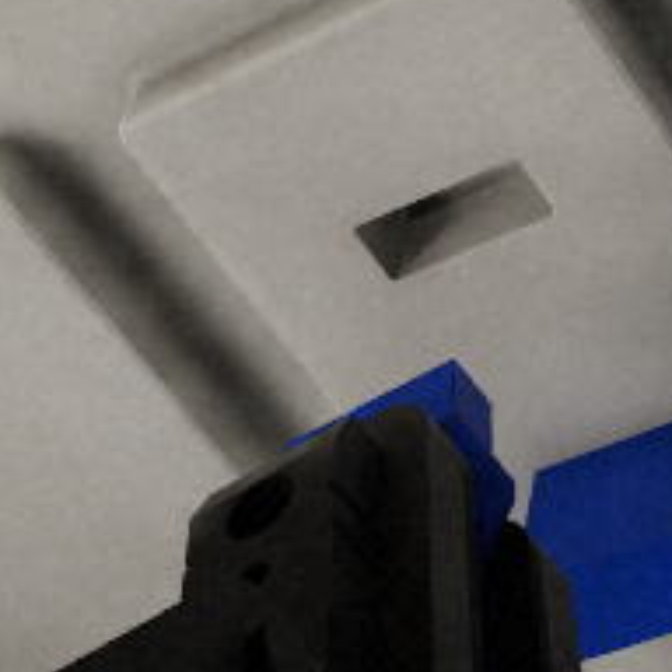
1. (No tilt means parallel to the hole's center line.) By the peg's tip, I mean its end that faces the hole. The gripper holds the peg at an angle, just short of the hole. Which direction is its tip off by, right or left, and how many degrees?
Left, 7.7 degrees
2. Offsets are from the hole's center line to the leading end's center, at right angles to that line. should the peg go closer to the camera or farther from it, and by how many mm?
closer to the camera, 5 mm
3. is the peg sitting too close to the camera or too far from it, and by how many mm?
too far from the camera, 5 mm
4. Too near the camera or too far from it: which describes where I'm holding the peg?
Too far from it.
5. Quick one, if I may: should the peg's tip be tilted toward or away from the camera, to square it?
Toward
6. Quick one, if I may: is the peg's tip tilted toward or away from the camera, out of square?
Away
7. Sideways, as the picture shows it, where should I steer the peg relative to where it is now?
Further right
